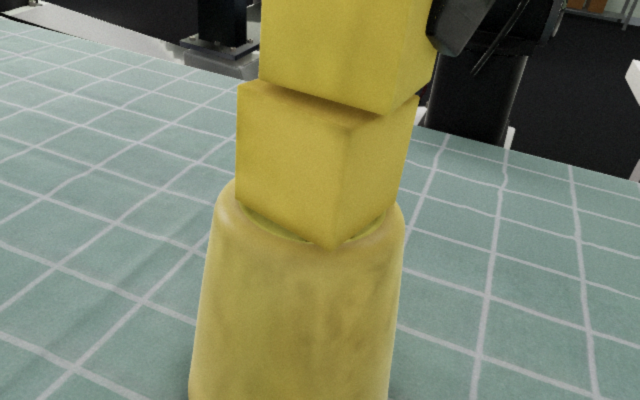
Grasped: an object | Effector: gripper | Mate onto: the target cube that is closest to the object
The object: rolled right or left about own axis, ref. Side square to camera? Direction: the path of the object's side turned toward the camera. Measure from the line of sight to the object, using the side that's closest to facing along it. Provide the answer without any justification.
left
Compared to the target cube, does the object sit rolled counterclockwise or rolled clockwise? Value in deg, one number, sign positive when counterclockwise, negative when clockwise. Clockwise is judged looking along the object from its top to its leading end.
9
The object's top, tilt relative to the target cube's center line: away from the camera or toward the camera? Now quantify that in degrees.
away, 2°
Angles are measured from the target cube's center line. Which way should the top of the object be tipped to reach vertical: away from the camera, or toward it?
toward
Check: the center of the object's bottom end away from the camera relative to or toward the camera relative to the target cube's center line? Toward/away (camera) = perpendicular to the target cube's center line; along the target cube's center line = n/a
away
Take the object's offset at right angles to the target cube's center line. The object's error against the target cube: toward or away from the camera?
Away
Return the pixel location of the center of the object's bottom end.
[348, 81]
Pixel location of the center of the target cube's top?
[331, 89]
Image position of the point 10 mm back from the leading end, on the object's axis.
[354, 42]
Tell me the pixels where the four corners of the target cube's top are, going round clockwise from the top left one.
[234, 83], [318, 59], [422, 95], [350, 131]
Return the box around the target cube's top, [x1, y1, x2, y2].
[234, 59, 422, 131]
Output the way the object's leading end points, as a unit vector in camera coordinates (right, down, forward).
[-0.11, 0.85, 0.52]
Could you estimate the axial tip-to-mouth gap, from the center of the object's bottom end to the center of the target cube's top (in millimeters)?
1.6 mm
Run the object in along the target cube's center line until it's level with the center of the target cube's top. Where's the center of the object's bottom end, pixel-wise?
[347, 87]
